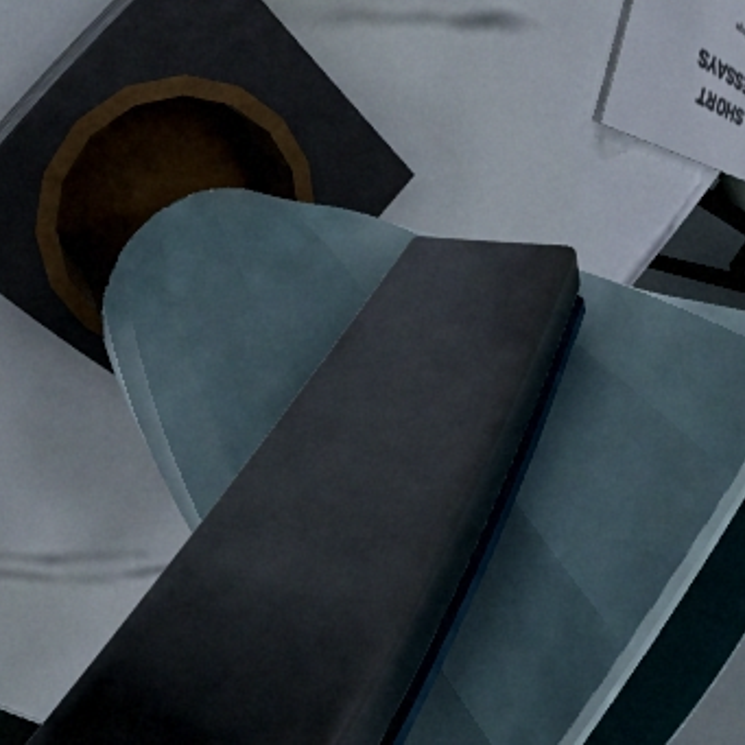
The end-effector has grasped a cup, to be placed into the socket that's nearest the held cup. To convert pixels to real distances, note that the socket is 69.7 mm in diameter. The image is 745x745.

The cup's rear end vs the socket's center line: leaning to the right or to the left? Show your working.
Leading end at x=217, y=306
50 mm back along its center line: x=342, y=404
If it were straight, that would be at x=302, y=417
The difference has a component of 42.8 px to the right
At about 5.16 px/mm, that's 42.8 / 5.16 = 8.3 mm
Its rear end leans asin(8.3 / 50) = 10° that way, so its leading end points to the left
=> right
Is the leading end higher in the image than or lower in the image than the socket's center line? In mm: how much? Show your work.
Leading end at x=217, y=306, socket at x=181, y=223
Gap along the axis ≈ 30.1 mm
Pushed straight in, it lands at x=185, y=260
Its miss has a component of 37.5 px toward the bottom of the picture
Scale that way ≈ 3.41 px/mm
Offset = 37.5 / 3.41 = 11.0 mm
=> lower, 11.0 mm
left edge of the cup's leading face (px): x=102, y=340
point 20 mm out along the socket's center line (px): x=201, y=248
